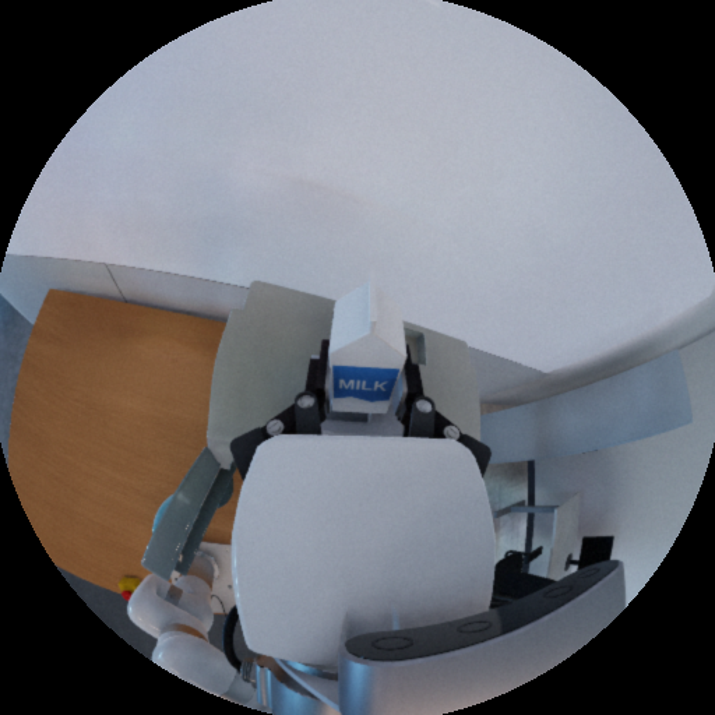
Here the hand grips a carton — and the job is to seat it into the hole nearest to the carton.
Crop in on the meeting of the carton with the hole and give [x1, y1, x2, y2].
[260, 250, 470, 460]
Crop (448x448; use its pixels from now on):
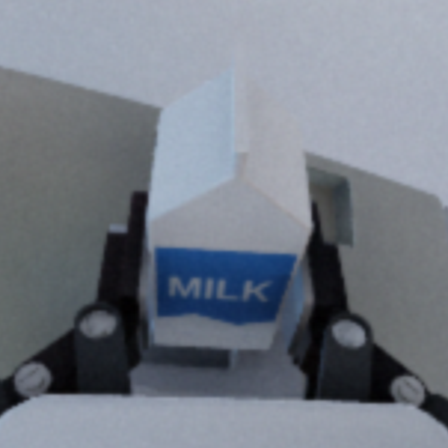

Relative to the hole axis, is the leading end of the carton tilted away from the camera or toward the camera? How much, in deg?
toward, 5°

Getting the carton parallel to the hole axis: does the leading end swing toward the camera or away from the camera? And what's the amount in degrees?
away, 5°

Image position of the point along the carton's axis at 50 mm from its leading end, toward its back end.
[224, 215]

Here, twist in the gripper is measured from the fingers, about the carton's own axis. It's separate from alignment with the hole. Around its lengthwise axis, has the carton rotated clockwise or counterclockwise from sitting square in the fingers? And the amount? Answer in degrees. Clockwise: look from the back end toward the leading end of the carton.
clockwise, 1°

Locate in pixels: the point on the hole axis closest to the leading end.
[182, 299]

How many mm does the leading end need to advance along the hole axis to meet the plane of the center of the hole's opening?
Hard to tell at this size: probably 6 to 29 mm. A closer look would help.

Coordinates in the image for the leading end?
[213, 298]

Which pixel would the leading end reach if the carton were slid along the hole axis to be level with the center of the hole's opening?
[211, 311]

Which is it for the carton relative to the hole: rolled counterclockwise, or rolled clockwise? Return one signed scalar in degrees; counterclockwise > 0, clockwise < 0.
1

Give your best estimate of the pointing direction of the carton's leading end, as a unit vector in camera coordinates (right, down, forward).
[-0.06, 0.60, 0.80]

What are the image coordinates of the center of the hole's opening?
[181, 313]
